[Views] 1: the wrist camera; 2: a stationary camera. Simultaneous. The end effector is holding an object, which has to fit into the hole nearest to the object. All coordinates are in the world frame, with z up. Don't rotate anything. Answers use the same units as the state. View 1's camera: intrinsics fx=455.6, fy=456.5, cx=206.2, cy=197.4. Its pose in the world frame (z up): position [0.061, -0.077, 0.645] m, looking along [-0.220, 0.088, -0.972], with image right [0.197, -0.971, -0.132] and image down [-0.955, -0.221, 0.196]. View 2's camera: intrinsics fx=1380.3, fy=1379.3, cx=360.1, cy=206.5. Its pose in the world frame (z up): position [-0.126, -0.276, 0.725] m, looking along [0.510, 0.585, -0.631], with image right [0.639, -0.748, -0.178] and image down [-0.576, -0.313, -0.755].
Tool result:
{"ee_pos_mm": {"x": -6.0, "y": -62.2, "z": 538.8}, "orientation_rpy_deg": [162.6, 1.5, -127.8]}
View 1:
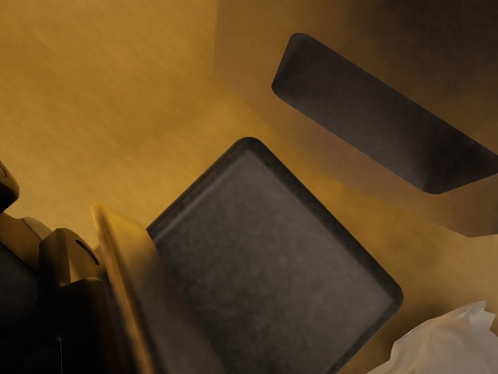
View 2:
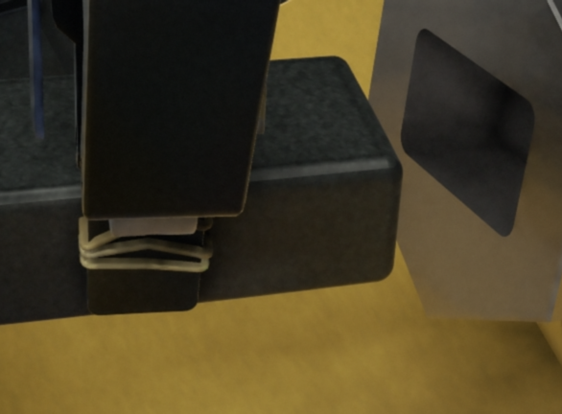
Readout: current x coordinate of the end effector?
-6.0 mm
